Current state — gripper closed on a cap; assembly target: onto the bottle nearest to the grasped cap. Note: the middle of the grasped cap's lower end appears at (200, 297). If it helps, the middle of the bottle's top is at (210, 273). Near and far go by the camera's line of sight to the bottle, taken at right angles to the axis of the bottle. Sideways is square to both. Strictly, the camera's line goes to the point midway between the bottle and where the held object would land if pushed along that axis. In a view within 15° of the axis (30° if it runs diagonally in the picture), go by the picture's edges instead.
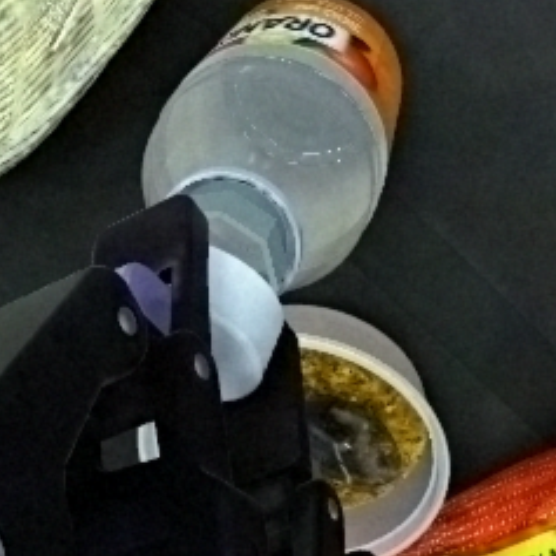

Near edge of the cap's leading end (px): (224, 250)
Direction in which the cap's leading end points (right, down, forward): [0.35, -0.68, 0.65]
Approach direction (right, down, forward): [0.24, -0.40, 0.88]
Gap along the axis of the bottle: 9.1 mm
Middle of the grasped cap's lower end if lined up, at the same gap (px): (199, 295)
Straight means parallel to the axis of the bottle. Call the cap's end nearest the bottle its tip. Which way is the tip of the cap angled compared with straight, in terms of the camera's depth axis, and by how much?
Toward the camera, 22°
